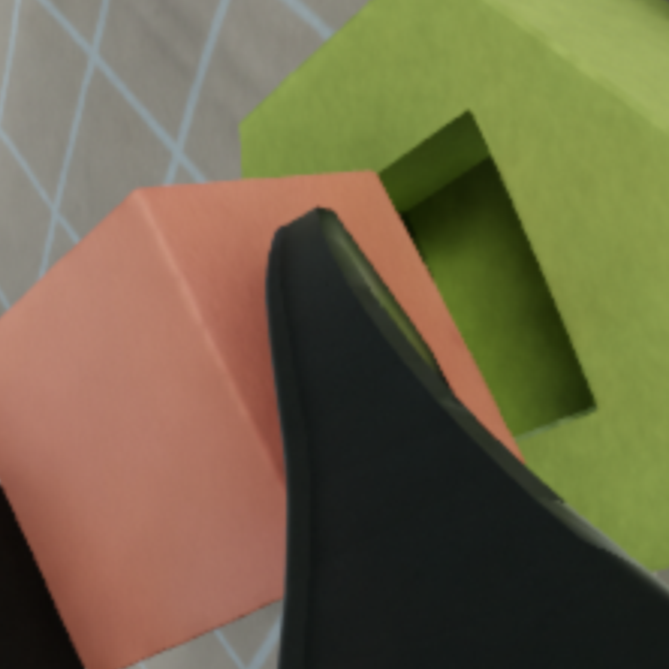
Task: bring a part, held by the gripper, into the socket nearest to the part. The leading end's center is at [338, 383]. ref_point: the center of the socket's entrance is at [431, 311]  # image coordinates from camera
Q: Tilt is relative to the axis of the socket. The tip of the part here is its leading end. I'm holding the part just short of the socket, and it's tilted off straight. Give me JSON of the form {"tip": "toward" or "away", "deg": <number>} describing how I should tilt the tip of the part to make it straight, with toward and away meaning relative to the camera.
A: {"tip": "toward", "deg": 13}
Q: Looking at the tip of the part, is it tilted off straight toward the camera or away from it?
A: Away
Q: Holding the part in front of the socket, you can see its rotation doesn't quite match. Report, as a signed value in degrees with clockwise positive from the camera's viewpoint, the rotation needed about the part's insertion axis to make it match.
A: +5 degrees
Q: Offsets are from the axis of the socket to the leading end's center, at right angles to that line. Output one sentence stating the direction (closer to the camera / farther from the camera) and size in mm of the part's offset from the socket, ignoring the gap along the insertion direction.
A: The part is 2.7 mm farther from the camera.
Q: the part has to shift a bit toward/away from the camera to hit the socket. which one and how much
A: toward, 2.7 mm
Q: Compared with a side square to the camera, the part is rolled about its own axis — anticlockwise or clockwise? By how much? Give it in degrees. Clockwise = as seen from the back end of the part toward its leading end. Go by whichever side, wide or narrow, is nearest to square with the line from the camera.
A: Anticlockwise, 11°
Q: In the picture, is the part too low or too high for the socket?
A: It's too low in the picture.
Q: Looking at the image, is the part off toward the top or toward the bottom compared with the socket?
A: It's off toward the bottom of the image.
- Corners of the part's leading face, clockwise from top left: [180, 317], [375, 166], [531, 465], [304, 573]
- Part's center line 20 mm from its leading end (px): [217, 423]
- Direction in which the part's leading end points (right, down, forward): [0.63, -0.17, 0.76]
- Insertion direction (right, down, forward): [0.77, -0.22, 0.59]
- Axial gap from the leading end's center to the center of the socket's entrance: 14.5 mm
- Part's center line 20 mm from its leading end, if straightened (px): [190, 431]
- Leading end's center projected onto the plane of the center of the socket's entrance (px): [428, 354]
